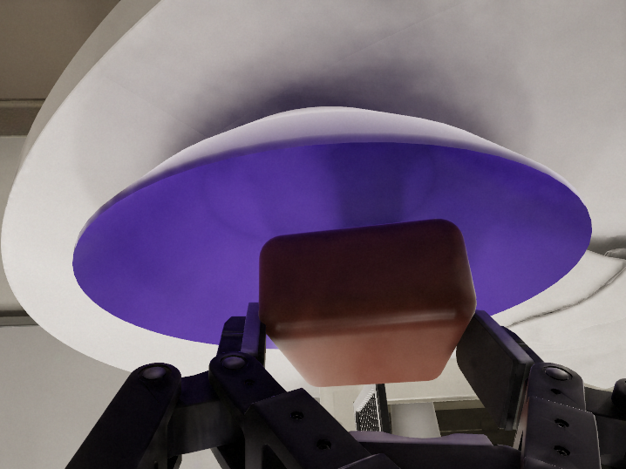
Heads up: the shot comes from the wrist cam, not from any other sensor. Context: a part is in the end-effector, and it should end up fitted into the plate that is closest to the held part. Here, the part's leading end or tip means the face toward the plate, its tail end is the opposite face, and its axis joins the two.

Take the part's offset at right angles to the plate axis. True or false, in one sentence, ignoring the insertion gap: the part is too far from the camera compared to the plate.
False, it is not too far from the camera.
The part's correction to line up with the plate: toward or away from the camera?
Away
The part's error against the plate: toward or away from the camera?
Toward
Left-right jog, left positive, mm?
15.6 mm
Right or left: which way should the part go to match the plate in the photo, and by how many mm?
Left, 15.6 mm
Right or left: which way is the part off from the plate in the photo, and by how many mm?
Right, 15.6 mm
